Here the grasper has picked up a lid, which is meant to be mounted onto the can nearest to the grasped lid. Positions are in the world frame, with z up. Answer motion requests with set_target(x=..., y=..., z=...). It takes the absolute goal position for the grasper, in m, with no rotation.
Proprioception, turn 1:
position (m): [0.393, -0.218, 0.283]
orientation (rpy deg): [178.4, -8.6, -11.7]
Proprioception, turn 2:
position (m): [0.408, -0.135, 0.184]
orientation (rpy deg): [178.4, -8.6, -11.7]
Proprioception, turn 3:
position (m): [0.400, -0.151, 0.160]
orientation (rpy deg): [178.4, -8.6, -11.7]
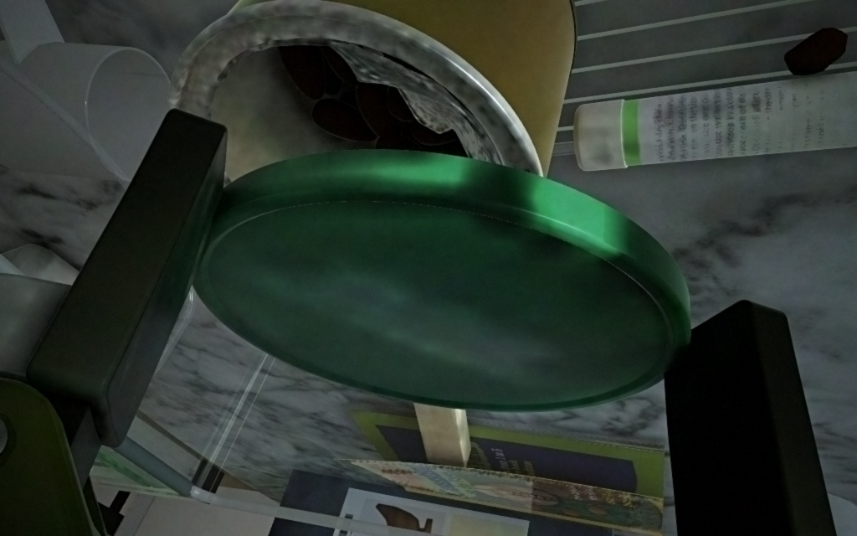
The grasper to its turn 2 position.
set_target(x=0.408, y=-0.135, z=0.184)
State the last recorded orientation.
[178.4, -8.6, -11.7]
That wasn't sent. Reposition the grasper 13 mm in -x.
set_target(x=0.387, y=-0.151, z=0.160)
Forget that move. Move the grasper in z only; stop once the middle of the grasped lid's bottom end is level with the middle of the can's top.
set_target(x=0.400, y=-0.151, z=0.132)
